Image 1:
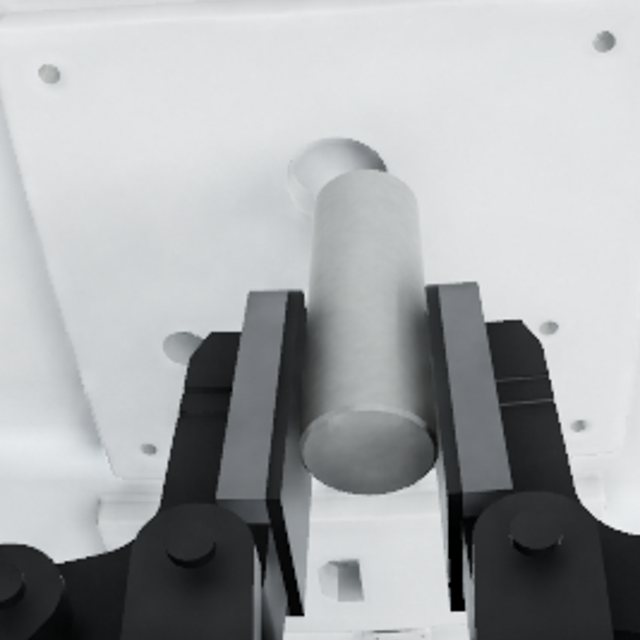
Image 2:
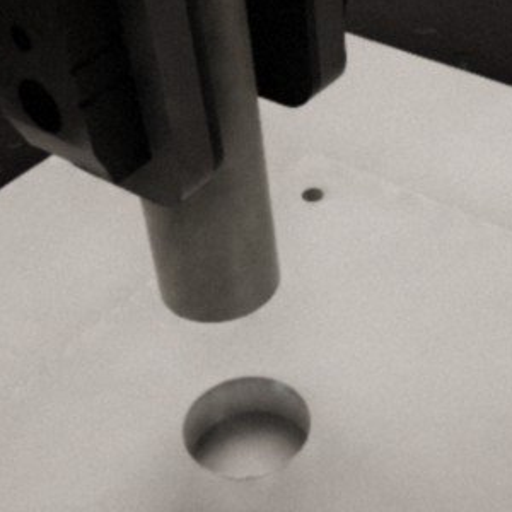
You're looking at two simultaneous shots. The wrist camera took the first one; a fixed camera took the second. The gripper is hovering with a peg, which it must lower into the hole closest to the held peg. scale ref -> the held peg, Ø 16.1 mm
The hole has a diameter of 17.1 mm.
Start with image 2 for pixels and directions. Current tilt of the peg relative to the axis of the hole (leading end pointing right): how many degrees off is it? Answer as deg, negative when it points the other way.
1
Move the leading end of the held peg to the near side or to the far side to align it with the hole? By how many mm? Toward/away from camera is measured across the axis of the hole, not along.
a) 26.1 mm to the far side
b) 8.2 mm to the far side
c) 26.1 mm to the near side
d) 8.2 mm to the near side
d
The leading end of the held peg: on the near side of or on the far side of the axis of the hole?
far side
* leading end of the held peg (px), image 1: [366, 211]
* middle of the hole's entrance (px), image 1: [337, 181]
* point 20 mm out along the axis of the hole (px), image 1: [336, 253]
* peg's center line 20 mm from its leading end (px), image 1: [366, 295]
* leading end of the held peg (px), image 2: [220, 282]
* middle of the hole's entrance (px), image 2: [246, 424]
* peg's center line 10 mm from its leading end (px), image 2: [210, 224]
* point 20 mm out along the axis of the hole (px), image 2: [231, 315]
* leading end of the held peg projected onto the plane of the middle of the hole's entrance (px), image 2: [234, 380]
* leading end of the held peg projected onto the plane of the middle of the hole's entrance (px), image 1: [364, 147]
